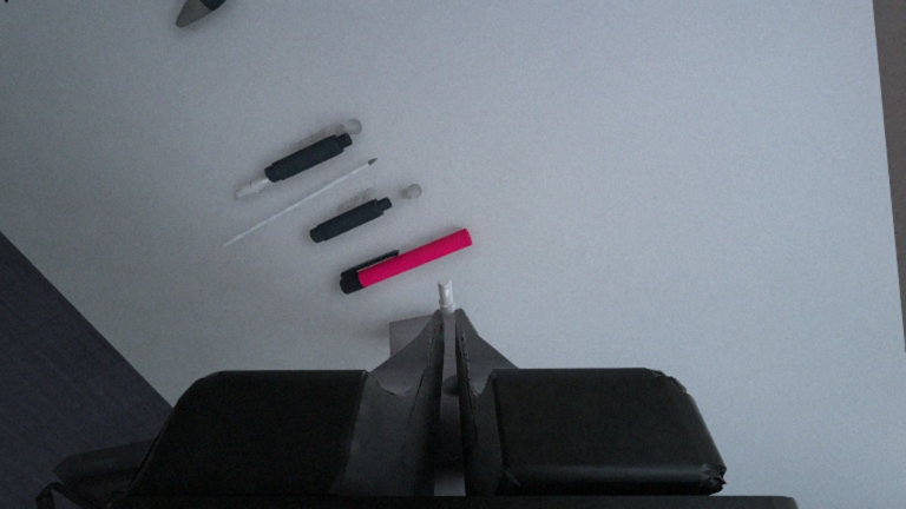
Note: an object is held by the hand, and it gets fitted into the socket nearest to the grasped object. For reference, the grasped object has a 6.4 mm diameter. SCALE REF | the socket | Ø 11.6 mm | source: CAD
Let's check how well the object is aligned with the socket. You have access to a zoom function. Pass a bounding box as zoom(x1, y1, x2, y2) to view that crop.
zoom(360, 270, 550, 460)
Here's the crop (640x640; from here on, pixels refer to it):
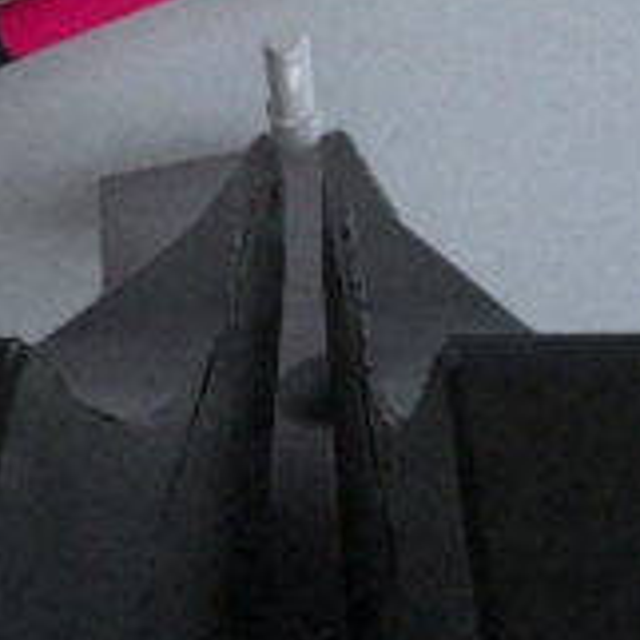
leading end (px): (298, 153)
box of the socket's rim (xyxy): [284, 357, 373, 422]
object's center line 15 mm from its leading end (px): (289, 78)
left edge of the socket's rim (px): (283, 395)
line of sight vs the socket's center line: 50 degrees
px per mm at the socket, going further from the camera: 5.4
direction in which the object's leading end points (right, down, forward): [0.06, 0.70, 0.71]
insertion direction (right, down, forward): [0.11, 0.93, 0.34]
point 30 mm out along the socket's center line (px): (301, 184)
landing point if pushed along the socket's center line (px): (324, 347)
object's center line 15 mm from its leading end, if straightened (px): (283, 44)
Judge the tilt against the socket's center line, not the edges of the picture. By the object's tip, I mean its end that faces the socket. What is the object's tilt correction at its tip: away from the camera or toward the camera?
The tip needs 26° toward the camera.
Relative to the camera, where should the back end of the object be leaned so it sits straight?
Away from the camera
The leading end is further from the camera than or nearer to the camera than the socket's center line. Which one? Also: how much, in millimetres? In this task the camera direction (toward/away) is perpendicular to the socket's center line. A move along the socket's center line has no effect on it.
8.1 mm further
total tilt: 26 degrees
